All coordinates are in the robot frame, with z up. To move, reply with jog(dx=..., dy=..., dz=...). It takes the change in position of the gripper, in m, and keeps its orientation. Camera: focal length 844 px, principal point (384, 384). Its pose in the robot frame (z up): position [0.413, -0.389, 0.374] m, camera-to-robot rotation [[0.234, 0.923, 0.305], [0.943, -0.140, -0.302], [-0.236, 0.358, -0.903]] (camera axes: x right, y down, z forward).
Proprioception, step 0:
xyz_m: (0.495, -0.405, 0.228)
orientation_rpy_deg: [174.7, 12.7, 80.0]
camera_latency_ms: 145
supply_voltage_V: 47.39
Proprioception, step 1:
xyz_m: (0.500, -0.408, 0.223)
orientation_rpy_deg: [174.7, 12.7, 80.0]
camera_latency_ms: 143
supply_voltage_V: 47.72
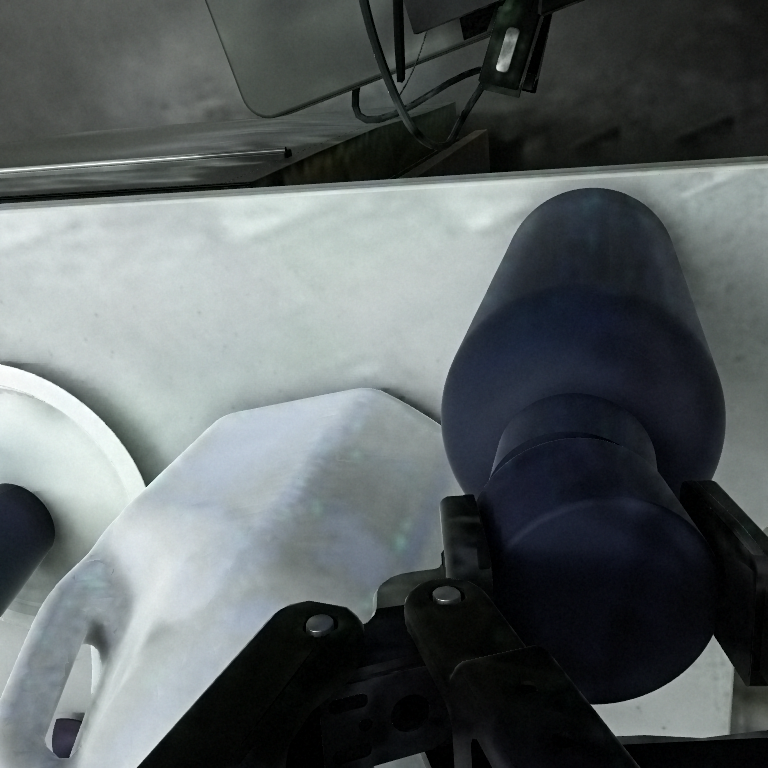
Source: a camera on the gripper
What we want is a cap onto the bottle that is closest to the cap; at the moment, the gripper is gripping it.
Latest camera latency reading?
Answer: 143 ms
